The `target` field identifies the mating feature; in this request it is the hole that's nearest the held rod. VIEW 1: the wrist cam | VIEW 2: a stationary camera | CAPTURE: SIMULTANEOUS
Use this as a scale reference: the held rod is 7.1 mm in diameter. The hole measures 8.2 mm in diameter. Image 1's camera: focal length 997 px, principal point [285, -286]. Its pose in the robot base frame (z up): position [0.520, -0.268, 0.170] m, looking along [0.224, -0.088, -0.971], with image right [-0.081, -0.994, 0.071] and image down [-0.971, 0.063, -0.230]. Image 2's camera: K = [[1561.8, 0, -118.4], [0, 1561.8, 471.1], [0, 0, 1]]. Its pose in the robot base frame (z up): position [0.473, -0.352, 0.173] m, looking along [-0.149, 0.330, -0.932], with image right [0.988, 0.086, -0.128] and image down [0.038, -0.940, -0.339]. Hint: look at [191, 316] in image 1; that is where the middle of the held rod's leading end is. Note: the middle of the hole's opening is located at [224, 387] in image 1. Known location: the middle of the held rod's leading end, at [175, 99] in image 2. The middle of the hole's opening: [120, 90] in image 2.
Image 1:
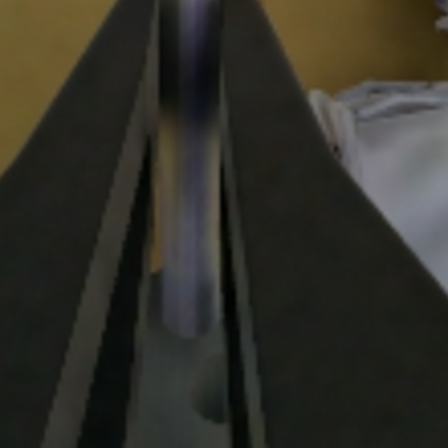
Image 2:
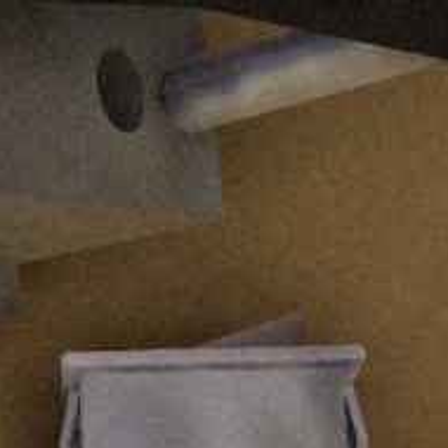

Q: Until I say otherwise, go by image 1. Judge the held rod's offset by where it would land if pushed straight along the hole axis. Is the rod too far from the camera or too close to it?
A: Too far from the camera, by 8 mm.
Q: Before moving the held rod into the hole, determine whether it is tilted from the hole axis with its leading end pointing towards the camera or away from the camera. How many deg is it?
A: 0 degrees
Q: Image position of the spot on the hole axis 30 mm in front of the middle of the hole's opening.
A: [231, 179]
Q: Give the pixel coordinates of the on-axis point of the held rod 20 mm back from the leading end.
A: [191, 186]
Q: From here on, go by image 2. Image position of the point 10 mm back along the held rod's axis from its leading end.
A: [266, 72]
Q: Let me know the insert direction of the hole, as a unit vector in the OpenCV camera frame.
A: [-0.74, 0.09, 0.66]
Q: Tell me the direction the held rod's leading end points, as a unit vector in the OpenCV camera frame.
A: [-0.75, 0.10, 0.65]
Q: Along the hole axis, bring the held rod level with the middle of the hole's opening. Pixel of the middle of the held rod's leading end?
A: [171, 100]
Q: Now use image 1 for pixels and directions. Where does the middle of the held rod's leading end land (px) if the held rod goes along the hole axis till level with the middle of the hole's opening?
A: [191, 319]
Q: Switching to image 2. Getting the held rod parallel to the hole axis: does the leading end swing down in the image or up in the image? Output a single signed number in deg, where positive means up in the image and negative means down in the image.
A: 0
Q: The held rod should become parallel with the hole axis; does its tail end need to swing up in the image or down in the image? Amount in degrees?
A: 0 degrees
